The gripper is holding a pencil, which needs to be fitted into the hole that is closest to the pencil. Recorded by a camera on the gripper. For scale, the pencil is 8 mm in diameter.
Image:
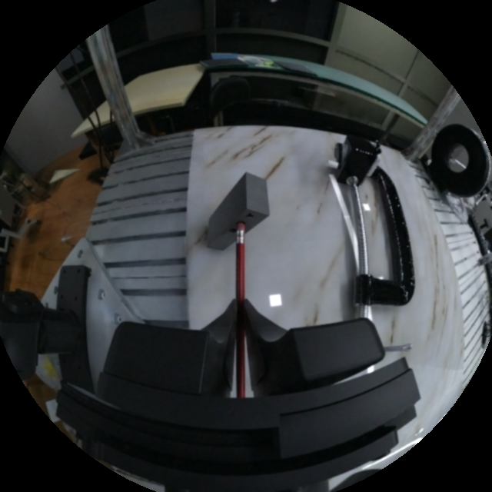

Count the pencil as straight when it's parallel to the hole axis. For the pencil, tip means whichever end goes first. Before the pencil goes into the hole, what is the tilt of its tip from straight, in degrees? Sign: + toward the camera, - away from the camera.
+2°
